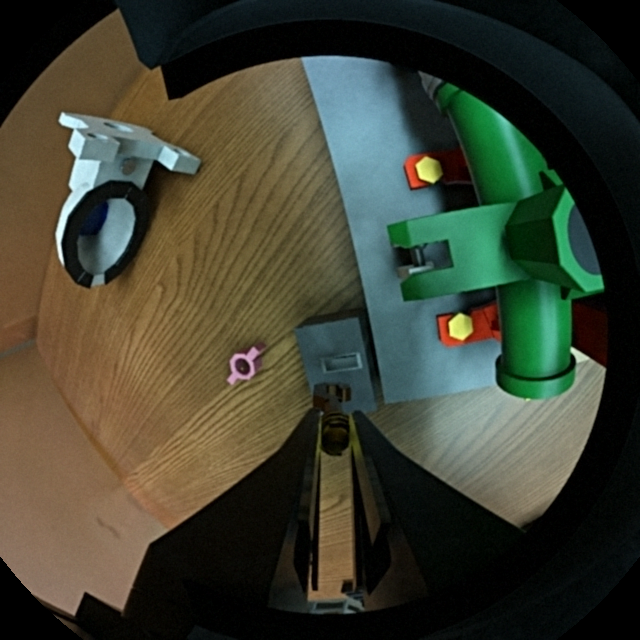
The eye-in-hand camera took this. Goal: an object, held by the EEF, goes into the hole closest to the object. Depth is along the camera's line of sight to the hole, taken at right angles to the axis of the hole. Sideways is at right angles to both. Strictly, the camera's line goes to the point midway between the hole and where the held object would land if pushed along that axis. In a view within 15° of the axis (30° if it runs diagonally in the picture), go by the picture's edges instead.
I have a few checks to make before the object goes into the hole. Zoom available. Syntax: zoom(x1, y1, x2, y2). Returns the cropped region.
zoom(230, 300, 410, 480)
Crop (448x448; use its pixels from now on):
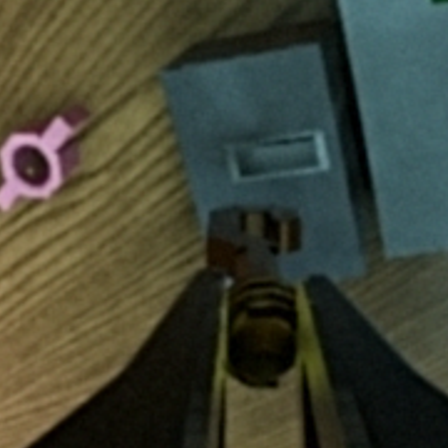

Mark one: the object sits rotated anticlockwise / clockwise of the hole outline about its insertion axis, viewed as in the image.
clockwise

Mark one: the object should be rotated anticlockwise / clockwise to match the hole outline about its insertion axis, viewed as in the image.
anticlockwise

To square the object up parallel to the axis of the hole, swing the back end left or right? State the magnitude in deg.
left, 7 deg

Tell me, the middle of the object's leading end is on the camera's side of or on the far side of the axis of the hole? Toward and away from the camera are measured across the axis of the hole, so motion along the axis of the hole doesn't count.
far side

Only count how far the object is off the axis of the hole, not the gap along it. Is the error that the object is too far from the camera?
Yes

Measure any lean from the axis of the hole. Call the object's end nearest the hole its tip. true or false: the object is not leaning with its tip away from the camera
false

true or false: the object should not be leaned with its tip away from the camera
true

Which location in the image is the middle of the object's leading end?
[254, 220]

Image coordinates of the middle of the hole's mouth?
[276, 157]

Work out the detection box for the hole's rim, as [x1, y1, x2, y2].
[232, 134, 320, 178]

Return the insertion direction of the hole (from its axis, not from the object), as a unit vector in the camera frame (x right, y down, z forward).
[0.24, -0.23, 0.94]

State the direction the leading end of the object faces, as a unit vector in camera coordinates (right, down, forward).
[0.03, -0.03, 1.00]

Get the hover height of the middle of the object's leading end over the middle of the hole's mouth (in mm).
17.9 mm

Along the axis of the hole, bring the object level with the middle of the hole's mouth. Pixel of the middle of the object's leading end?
[267, 189]

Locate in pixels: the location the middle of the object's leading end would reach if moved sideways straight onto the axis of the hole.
[263, 185]
